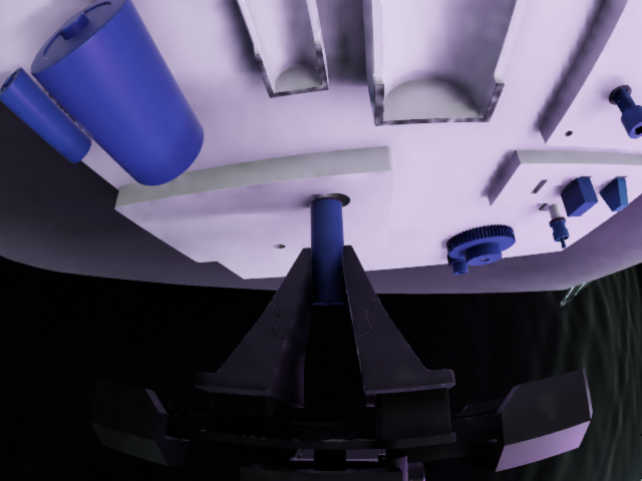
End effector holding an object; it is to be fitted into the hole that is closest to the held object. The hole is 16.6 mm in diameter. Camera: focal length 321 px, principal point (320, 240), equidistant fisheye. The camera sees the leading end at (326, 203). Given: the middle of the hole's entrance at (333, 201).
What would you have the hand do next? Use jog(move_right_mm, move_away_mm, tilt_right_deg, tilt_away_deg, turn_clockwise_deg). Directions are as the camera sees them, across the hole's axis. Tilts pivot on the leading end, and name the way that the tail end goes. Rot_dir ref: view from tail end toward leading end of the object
jog(3.7, 2.6, 1, -4, 0)

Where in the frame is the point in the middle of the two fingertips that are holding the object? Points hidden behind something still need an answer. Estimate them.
(330, 249)

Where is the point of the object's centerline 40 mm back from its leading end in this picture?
(328, 283)

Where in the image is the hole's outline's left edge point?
(316, 202)

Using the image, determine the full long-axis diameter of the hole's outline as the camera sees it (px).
33 px

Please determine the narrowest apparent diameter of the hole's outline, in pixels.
15 px

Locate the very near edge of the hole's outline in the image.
(333, 193)

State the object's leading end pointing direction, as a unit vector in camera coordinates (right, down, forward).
[-0.03, -0.96, 0.29]

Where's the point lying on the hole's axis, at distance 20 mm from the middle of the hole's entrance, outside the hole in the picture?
(335, 238)

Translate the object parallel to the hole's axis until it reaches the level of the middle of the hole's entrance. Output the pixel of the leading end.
(325, 199)
